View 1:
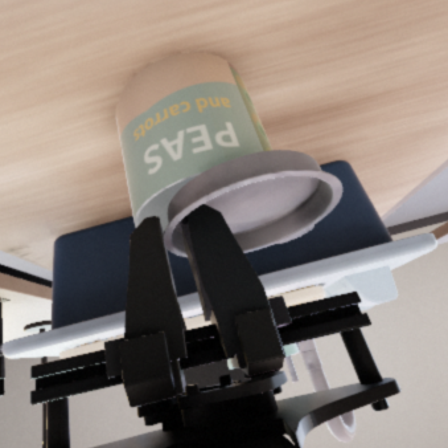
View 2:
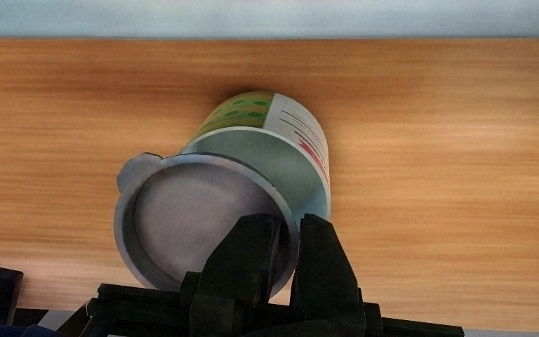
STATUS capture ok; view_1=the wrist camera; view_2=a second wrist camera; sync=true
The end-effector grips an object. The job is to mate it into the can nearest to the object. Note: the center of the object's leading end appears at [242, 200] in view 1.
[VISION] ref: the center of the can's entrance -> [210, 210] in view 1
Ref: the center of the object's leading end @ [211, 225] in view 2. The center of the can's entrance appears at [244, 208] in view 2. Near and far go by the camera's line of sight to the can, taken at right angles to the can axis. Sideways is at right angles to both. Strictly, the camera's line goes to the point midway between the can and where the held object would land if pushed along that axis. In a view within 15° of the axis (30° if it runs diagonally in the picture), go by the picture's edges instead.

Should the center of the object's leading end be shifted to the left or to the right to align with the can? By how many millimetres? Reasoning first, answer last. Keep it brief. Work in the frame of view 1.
Leading end at [242, 200], can at [210, 210]
Gap along the axis ≈ 2.3 mm
Pushed straight in, it lands at [240, 195]
Its miss has a component of 33.0 px to the right
Scale that way ≈ 2.52 px/mm
Offset = 33.0 / 2.52 = 13.1 mm
Answer: 13.1 mm left
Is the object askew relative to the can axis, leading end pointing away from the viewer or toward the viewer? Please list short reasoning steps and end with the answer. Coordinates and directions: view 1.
Leading end at [242, 200]
10 mm back along its center line: [250, 223]
If it were straight, that would be at [250, 223]
The difference has a component of 0.4 px toward the viewer
At about 0.89 px/mm, that's 0.4 / 0.89 = 0.4 mm
Its tail end leans asin(0.4 / 10) = 2° that way, so its leading end points away from the viewer
Answer: Away
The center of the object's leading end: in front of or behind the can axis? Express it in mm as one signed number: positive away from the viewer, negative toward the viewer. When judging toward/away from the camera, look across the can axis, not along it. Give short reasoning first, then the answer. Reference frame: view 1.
View 1: leading end at [242, 200], can at [210, 210]
View 2: leading end at [211, 225], can at [244, 208]
Let g be the gap along the axis, d the offset away from view 1's camera, and s the offset to the right in view 1
s ≈ 13.1 mm
In view 1 it looks -0.2 mm out along the axis: 0.92 g + 0.4 d - 0.02 s = -0.2
In view 2 it looks 9.9 mm out along the axis: 0.48 g - 0.8 d + 0.37 s = 9.9
Solving: g = 2.2 mm, d = -5.0 mm
Answer: -5.0
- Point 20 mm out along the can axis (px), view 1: [224, 256]
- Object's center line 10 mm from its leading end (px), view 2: [205, 240]
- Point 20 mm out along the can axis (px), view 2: [235, 235]
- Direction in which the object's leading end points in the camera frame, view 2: [0.09, -0.42, 0.90]
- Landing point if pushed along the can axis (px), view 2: [213, 222]
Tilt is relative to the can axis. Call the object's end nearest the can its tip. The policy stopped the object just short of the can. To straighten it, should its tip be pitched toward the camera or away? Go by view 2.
Its tip should be pitched away from the camera.
